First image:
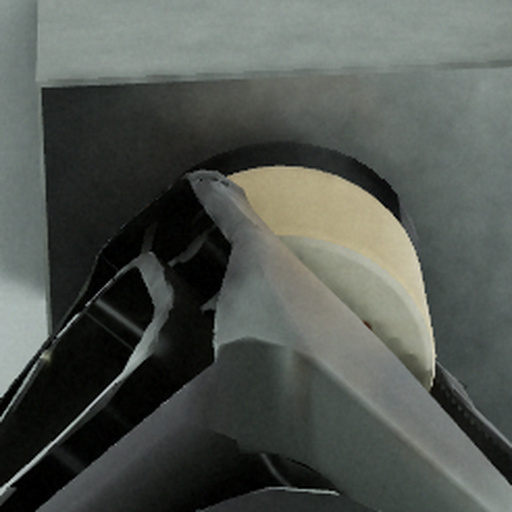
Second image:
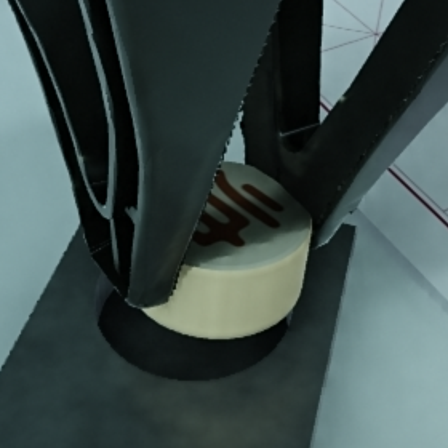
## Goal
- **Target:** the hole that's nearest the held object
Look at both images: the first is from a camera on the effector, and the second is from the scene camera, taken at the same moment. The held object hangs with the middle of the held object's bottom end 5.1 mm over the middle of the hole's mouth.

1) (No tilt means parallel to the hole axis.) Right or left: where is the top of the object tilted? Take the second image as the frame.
right

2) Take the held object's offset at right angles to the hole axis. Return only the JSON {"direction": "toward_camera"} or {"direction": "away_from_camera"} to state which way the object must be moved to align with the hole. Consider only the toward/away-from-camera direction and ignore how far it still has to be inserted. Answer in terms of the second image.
{"direction": "away_from_camera"}

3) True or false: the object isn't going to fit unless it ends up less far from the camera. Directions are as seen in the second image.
False

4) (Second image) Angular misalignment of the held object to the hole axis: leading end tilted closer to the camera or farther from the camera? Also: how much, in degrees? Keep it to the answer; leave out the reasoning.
closer, 9 degrees

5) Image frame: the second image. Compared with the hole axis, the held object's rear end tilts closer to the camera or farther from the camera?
farther

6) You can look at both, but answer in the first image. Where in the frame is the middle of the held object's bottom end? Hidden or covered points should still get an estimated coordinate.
(283, 281)

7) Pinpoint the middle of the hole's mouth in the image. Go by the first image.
(271, 278)

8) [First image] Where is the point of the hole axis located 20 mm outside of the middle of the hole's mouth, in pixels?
(310, 413)

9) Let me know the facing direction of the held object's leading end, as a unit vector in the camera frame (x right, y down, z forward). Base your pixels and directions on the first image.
[0.07, -0.33, 0.94]

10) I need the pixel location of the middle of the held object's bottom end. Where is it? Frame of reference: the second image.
(214, 279)

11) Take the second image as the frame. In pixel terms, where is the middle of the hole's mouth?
(194, 295)

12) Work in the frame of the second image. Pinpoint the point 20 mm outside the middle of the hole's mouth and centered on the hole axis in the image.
(197, 200)

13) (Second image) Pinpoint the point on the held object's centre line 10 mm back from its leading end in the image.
(219, 224)

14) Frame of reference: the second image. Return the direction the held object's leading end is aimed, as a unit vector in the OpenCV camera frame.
[-0.11, 0.80, 0.59]

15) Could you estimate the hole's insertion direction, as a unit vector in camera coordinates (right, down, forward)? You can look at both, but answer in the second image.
[-0.09, 0.70, 0.71]

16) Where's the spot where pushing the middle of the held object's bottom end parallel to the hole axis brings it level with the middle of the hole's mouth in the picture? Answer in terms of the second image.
(213, 301)

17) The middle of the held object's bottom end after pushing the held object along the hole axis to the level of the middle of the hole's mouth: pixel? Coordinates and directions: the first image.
(274, 252)
